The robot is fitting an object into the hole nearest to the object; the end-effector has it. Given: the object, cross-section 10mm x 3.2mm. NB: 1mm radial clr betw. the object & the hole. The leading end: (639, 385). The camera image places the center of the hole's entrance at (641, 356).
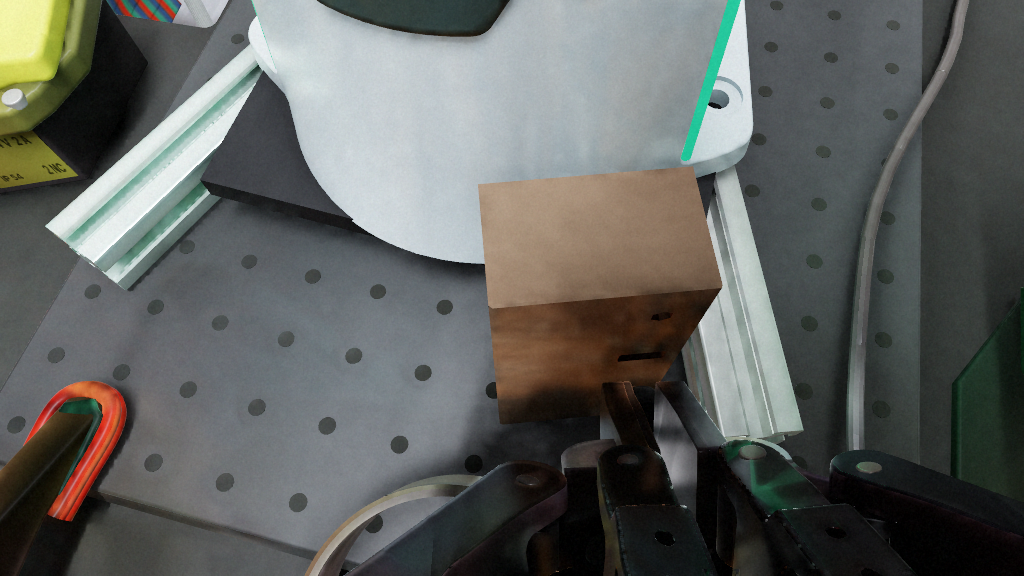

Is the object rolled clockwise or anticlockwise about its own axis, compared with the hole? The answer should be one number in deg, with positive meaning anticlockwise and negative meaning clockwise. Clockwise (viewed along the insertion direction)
-1

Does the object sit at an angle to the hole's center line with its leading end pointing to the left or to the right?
Right

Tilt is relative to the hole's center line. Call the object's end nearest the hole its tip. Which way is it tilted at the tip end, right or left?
right

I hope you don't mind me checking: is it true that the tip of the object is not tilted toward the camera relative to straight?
No

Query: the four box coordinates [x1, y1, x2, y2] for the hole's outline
[616, 351, 666, 361]

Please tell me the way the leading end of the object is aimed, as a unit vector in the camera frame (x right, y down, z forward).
[0.00, -0.99, 0.15]

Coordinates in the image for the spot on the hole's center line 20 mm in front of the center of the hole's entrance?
(655, 434)

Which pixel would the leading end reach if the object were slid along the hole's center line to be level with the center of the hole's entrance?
(635, 359)

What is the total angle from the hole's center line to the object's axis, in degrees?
17°
